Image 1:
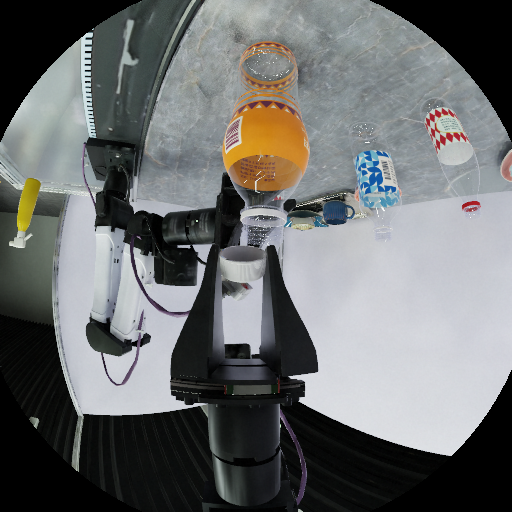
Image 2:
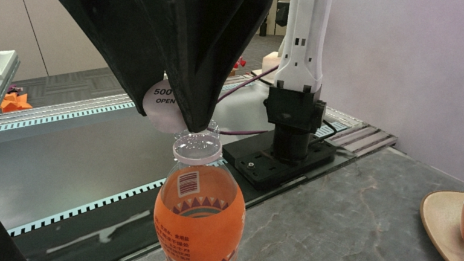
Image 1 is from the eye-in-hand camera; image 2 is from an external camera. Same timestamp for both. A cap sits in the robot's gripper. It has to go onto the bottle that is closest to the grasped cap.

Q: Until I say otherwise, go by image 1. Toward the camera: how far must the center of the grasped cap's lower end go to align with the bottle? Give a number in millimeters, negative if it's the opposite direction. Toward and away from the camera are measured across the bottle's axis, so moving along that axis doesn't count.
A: 1.6
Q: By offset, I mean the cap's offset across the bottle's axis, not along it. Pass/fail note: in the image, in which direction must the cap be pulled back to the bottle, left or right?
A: Right
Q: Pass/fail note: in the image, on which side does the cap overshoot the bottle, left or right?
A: Left
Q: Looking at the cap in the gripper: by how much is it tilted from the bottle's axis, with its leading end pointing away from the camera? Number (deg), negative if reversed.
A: -27
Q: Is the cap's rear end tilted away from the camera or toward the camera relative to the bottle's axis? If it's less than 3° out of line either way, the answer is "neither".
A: away
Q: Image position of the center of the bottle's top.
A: [262, 242]
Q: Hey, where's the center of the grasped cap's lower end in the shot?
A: [243, 252]
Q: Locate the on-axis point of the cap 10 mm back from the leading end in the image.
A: [242, 267]
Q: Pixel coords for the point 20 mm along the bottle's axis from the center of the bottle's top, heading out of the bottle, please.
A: [261, 274]
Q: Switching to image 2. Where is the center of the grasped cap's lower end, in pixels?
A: [176, 112]
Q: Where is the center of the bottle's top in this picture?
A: [196, 126]
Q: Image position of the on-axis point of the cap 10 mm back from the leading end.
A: [170, 100]
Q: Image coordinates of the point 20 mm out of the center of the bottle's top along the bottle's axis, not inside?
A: [195, 93]
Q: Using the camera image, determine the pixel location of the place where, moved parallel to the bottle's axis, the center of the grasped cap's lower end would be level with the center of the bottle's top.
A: [177, 122]
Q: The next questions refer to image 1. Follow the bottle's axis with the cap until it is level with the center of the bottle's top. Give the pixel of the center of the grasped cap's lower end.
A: [243, 242]
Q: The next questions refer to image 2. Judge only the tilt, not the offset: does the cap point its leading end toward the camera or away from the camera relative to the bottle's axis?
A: away
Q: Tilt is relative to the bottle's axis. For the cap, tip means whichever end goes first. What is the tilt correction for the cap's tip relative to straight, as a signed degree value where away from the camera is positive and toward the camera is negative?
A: -23°
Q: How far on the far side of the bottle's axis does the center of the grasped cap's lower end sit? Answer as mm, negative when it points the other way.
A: 5.7
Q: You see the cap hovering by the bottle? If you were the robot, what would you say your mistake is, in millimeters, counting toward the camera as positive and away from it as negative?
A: -5.7 mm
